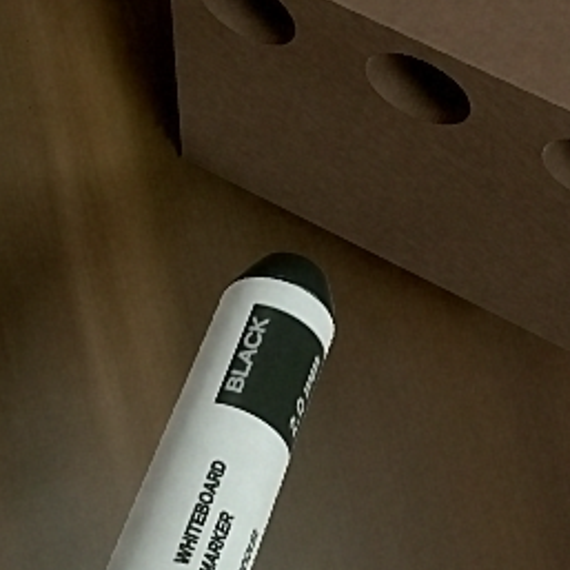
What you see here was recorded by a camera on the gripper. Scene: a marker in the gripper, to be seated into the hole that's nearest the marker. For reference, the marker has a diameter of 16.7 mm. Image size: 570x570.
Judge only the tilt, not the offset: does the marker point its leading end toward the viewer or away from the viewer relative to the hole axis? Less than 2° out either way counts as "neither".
Away
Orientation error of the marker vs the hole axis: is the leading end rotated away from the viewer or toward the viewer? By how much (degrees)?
Away, 19°
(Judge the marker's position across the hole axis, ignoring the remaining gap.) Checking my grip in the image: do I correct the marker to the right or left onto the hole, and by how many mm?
Right, 2.4 mm
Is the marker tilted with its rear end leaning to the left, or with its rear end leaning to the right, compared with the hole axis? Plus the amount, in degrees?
Right, 7°
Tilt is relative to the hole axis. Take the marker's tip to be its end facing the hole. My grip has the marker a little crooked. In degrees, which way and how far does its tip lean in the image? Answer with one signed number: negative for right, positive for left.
7°
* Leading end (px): (293, 274)
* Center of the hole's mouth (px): (417, 89)
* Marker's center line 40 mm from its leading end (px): (204, 504)
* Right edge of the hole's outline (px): (468, 117)
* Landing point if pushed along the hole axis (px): (403, 81)
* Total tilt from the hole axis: 20°
